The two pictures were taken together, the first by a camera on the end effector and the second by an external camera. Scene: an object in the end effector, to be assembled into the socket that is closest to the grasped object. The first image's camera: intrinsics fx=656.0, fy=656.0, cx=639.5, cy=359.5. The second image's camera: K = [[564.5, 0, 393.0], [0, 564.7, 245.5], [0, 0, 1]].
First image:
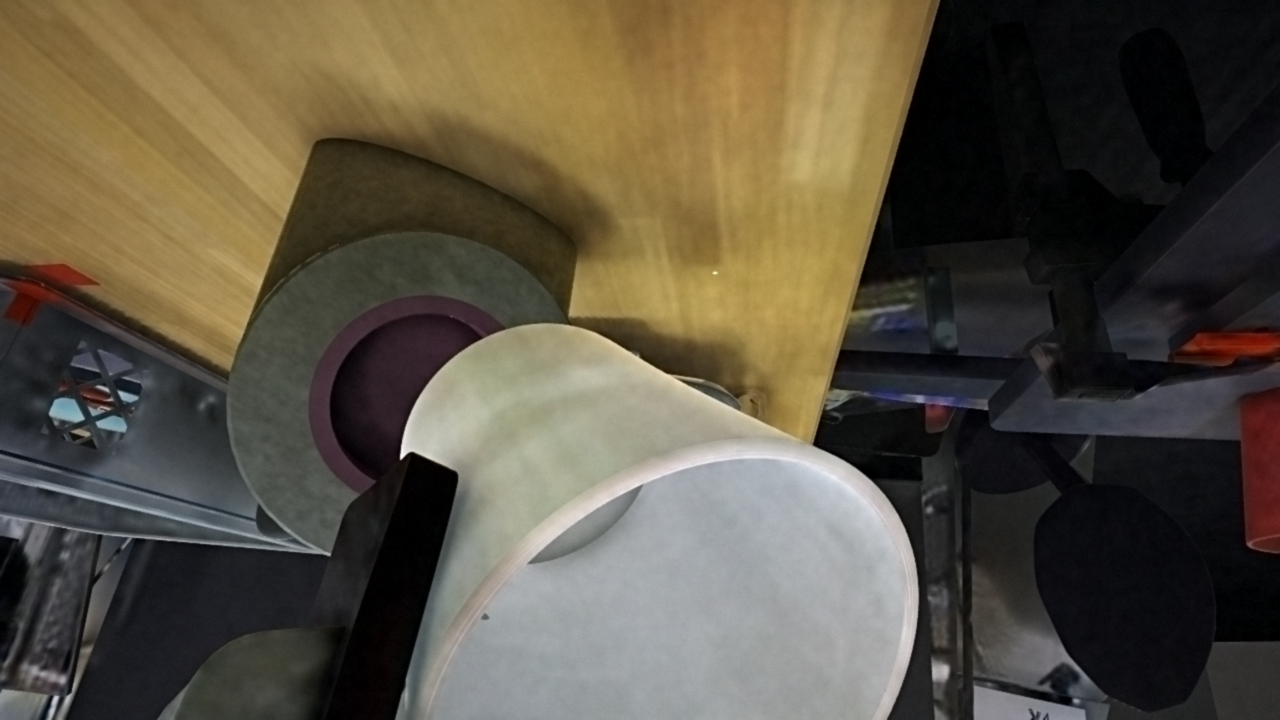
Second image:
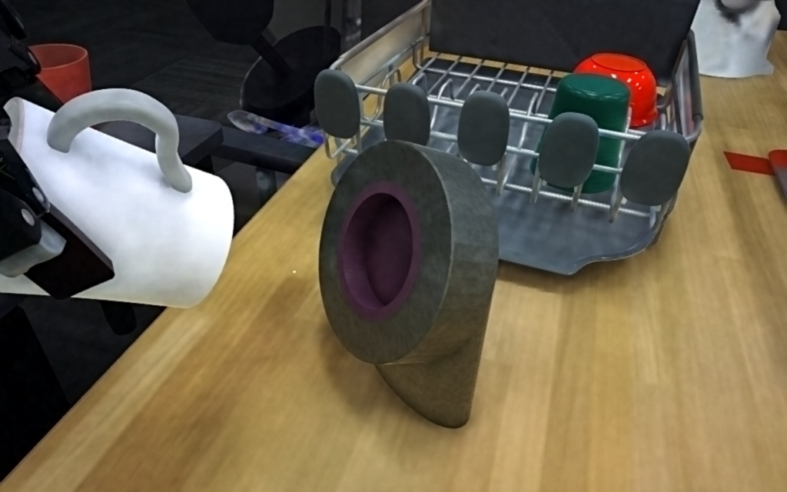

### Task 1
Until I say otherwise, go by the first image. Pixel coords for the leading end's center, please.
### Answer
(539, 450)
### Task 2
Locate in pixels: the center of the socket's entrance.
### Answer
(428, 403)
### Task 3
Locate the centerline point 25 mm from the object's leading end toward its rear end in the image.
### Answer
(568, 497)
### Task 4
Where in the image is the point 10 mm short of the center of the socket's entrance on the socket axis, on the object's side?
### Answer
(434, 408)
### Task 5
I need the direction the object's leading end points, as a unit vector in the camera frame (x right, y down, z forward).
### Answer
[-0.38, -0.27, 0.89]
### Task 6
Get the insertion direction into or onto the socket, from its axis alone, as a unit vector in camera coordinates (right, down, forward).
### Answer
[-0.48, -0.12, 0.87]
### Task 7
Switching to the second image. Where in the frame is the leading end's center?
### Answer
(197, 241)
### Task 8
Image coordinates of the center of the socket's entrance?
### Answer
(375, 250)
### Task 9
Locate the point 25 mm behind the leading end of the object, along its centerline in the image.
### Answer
(144, 229)
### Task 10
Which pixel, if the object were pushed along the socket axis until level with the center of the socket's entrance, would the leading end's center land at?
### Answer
(366, 256)
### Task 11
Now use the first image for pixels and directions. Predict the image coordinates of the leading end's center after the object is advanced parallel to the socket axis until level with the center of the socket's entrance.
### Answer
(448, 387)
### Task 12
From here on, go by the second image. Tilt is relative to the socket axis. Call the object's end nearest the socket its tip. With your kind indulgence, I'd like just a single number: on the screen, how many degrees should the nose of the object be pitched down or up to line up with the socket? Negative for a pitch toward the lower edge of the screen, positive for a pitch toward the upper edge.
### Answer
+7°
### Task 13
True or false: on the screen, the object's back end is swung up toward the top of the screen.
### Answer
True
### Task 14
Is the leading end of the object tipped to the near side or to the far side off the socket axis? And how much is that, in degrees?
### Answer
7° to the far side
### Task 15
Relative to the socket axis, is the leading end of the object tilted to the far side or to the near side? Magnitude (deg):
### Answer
7° to the far side
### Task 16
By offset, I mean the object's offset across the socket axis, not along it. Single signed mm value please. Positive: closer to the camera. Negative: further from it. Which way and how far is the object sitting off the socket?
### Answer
-8.0
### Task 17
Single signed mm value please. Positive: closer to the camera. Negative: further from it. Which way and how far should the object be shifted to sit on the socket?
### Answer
8.0
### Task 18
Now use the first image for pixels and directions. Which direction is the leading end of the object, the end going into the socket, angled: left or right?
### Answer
right
